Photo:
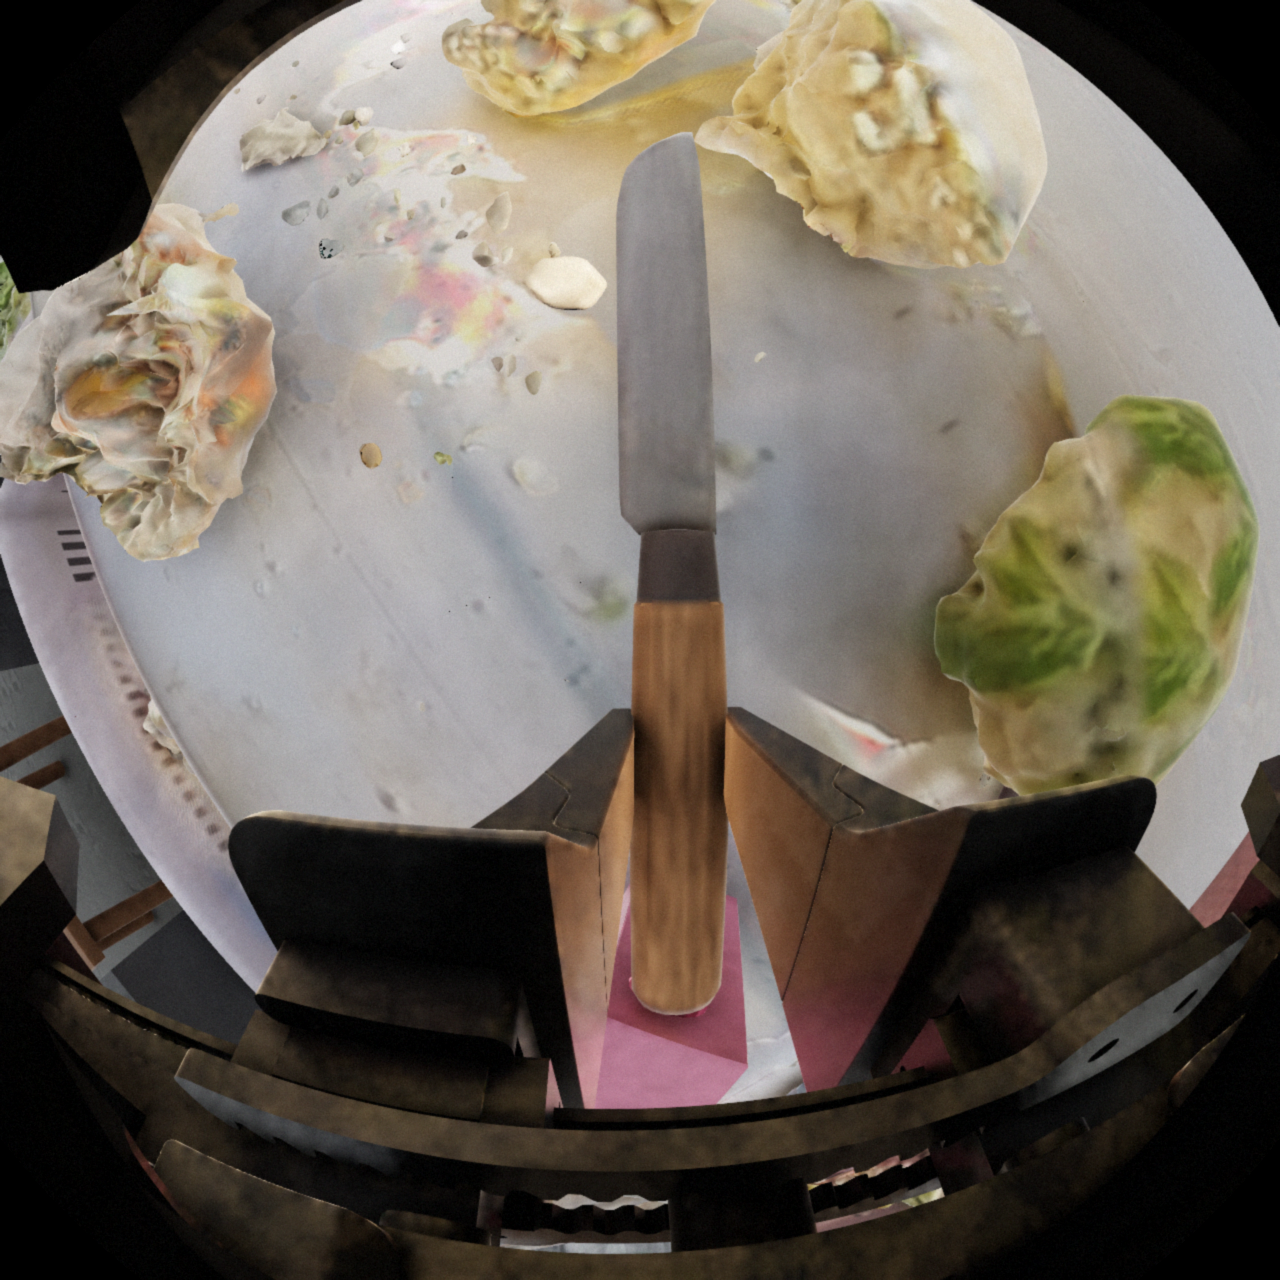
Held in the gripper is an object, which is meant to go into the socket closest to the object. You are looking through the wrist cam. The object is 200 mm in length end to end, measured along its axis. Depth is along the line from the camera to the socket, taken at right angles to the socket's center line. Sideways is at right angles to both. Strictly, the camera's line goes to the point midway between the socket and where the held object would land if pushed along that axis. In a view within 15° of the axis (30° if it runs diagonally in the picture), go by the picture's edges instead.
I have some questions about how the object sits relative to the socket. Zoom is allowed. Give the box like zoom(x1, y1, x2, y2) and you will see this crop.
zoom(530, 730, 940, 1140)
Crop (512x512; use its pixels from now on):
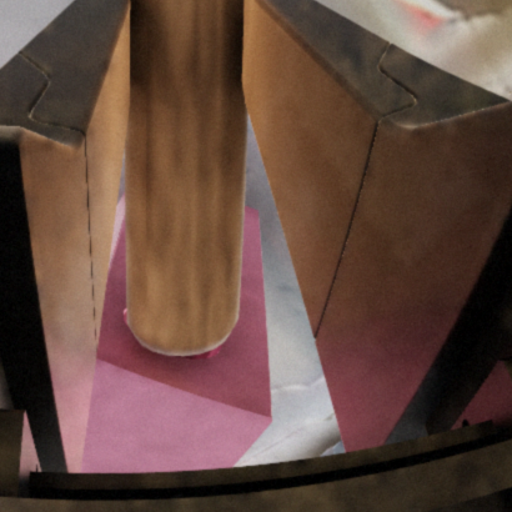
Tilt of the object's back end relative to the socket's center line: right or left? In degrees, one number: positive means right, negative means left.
-21
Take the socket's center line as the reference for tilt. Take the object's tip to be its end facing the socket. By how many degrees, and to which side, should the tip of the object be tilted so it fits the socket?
21° to the left
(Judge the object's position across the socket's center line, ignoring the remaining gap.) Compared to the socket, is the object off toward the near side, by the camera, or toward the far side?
Toward the near side, 6.6 mm.
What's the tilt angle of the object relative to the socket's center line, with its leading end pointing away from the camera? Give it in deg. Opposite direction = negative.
13
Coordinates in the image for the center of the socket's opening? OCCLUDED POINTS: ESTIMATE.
(173, 329)
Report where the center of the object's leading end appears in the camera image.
(182, 335)
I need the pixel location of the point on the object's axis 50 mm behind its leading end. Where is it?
(184, 122)
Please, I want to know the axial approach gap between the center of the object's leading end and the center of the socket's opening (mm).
4.7 mm
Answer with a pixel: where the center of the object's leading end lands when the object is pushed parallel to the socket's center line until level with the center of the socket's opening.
(172, 350)
